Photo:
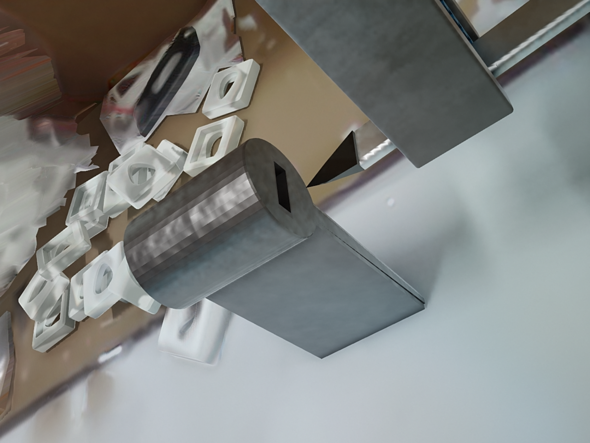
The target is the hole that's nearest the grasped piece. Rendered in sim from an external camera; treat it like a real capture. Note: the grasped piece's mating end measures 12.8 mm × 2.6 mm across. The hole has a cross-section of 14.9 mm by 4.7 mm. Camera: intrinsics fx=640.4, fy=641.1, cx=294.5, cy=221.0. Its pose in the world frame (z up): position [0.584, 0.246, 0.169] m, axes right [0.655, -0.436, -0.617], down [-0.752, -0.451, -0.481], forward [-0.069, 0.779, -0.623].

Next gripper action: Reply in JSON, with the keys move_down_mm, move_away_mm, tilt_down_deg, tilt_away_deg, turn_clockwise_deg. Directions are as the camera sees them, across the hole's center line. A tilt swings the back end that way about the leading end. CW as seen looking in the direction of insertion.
{"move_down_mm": -3.4, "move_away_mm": -1.4, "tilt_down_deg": 4, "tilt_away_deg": 4, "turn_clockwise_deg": -6}
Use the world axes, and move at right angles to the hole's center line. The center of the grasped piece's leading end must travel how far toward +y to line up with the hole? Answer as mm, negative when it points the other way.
1.0
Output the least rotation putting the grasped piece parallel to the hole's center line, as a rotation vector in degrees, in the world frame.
[2, 5, 0]
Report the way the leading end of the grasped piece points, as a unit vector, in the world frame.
[-0.89, 0.45, -0.09]
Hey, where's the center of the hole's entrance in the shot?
[282, 186]
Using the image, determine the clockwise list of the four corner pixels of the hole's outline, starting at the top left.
[273, 160], [285, 170], [291, 213], [278, 203]
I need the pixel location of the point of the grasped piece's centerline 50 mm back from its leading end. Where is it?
[478, 62]
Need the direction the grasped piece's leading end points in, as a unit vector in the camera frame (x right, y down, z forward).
[-0.72, 0.51, 0.47]
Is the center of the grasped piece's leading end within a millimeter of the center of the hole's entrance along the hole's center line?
No
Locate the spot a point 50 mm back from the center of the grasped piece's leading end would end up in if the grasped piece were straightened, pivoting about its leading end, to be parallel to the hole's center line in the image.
[487, 74]
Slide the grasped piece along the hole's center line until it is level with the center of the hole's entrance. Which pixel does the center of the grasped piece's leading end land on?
[291, 196]
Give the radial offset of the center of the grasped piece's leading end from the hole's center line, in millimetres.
3.6 mm
